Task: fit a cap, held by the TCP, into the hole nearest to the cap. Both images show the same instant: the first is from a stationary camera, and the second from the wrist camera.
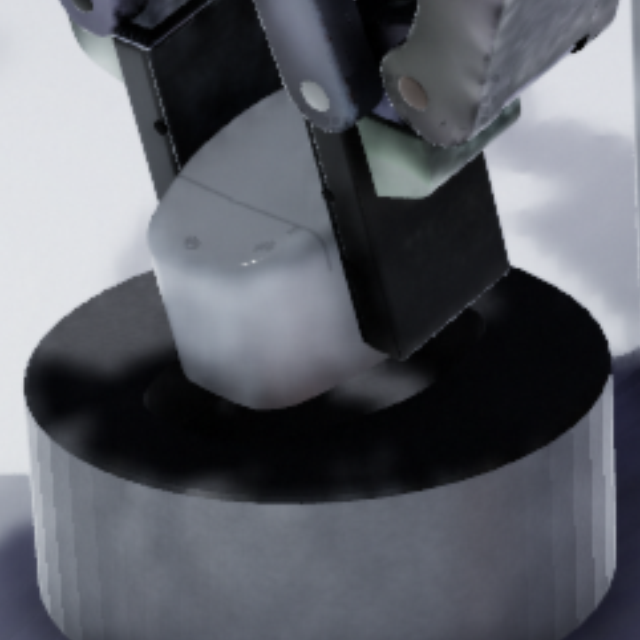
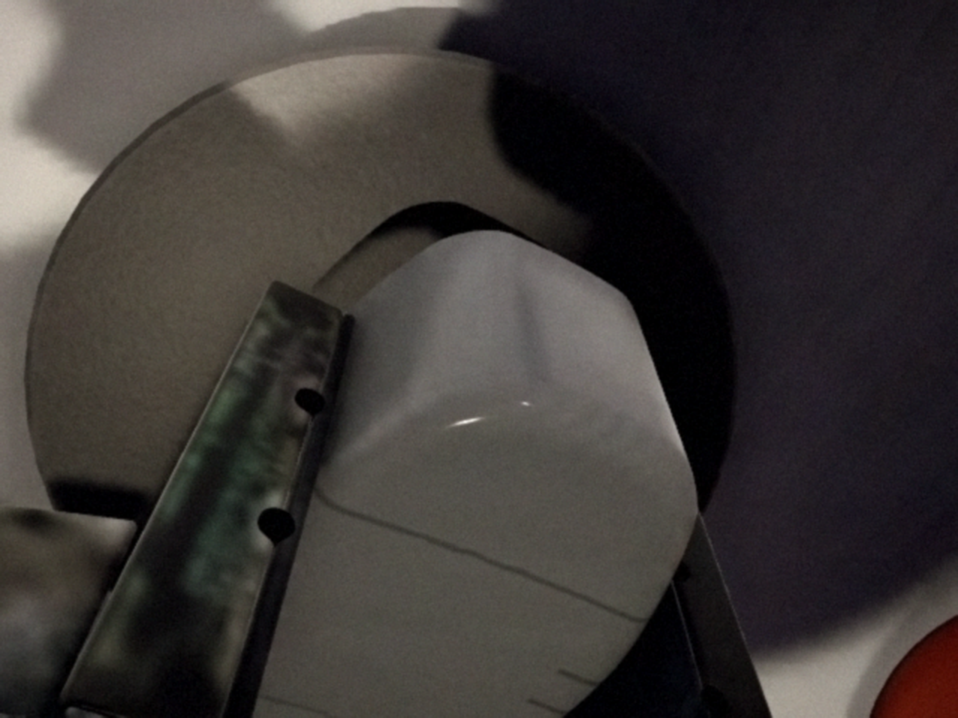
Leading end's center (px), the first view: (339, 292)
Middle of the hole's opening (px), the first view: (316, 360)
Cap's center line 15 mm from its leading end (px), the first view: (316, 203)
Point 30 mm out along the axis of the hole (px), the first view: (305, 149)
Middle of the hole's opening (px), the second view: (400, 425)
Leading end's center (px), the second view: (433, 446)
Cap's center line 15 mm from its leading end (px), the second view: (427, 567)
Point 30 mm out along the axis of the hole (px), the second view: (406, 592)
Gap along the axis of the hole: 9.3 mm
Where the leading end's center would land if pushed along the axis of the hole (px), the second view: (428, 410)
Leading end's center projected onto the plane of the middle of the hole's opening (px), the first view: (342, 357)

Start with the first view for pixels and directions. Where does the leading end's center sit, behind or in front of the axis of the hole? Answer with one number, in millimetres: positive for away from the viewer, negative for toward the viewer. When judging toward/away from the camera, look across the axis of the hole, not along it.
0.7

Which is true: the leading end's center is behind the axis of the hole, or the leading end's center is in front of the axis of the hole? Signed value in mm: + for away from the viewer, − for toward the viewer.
0.7

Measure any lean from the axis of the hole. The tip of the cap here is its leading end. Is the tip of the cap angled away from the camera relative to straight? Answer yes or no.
yes

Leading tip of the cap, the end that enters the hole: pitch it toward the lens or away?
Toward the lens

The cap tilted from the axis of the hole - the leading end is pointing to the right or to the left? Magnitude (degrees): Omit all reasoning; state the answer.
9.2° right
